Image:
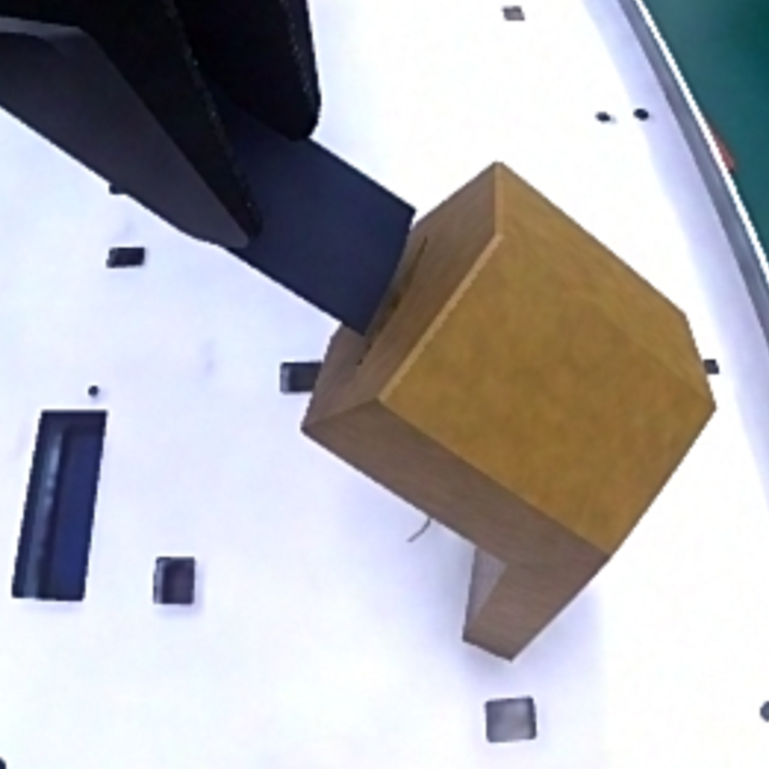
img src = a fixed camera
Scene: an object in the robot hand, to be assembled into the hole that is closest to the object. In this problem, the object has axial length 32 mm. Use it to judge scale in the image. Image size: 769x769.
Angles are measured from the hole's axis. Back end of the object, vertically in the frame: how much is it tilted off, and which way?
4°, down
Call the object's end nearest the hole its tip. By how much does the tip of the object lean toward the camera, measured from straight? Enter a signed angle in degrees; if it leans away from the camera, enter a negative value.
-3°
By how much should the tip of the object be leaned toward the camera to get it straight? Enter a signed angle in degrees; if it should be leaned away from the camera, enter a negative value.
3°
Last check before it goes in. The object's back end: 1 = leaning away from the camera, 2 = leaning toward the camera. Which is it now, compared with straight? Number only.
2
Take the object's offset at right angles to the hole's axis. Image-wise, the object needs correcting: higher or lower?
Lower
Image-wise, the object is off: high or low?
High
